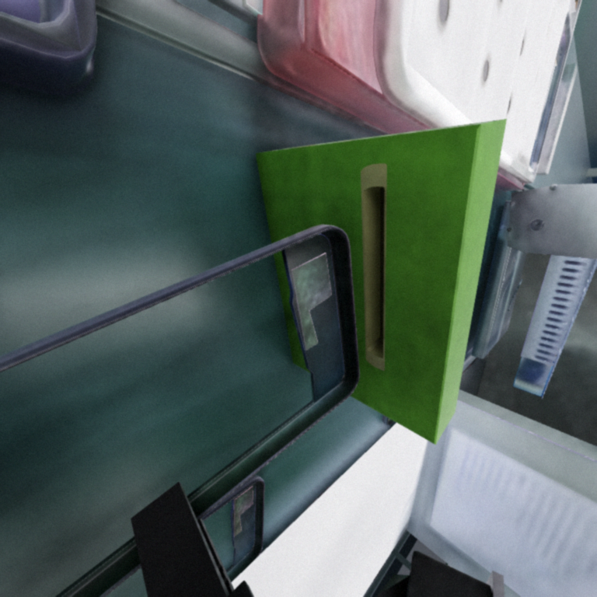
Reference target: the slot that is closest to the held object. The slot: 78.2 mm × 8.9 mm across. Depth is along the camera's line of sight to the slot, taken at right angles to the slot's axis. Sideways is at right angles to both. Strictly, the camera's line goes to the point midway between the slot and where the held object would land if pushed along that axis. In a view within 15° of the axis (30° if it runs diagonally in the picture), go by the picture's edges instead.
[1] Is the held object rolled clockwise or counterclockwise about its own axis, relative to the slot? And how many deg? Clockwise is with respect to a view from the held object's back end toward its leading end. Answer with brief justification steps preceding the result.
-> Across its leading end, its midline runs from (341, 229) to (354, 375)
Matched to the slot, that would run from (340, 229) to (355, 376)
So it's rolled about 1° clockwise
Answer: Clockwise, 1 degree
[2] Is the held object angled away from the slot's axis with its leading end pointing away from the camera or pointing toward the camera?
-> Toward
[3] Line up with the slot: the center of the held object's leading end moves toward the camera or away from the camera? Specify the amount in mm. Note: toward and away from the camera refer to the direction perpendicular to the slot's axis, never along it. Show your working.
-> Leading end at (349, 314), slot at (374, 283)
Gap along the axis ≈ 19.7 mm
Pushed straight in, it lands at (376, 293)
Its miss has a component of 4.4 px away from the camera
Scale that way ≈ 1.81 px/mm
Offset = 4.4 / 1.81 = 2.4 mm
Answer: Toward, 2.4 mm
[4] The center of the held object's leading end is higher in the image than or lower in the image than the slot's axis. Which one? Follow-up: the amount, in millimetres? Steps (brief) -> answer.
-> Leading end at (349, 314), slot at (374, 283)
Gap along the axis ≈ 19.7 mm
Pushed straight in, it lands at (376, 293)
Its miss has a component of 9.3 px down in the image
Scale that way ≈ 2.36 px/mm
Offset = 9.3 / 2.36 = 3.9 mm
Answer: Lower, 3.9 mm
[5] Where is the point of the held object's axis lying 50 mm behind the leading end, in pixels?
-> (236, 386)
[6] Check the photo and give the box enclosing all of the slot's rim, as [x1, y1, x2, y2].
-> [363, 186, 384, 358]
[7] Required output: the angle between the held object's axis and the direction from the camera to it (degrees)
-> 56 degrees
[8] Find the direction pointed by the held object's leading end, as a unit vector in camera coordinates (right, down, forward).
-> [0.78, -0.43, 0.45]
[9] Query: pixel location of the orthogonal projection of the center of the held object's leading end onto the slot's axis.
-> (346, 303)
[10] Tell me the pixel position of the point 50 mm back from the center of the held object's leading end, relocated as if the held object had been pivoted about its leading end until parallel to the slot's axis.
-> (246, 391)
